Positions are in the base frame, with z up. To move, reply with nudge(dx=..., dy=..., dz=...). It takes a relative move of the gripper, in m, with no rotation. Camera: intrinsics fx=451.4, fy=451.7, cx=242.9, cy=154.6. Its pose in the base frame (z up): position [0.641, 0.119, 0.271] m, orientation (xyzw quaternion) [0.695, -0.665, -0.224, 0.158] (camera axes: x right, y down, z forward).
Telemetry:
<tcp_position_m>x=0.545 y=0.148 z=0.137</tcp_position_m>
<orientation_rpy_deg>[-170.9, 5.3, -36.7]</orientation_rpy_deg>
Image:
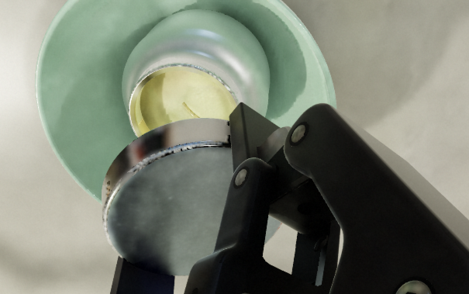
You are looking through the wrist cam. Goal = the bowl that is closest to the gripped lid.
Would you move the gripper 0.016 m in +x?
nudge(dx=0.016, dy=0.000, dz=0.000)
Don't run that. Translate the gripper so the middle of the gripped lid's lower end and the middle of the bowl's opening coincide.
nudge(dx=-0.009, dy=0.020, dz=-0.068)
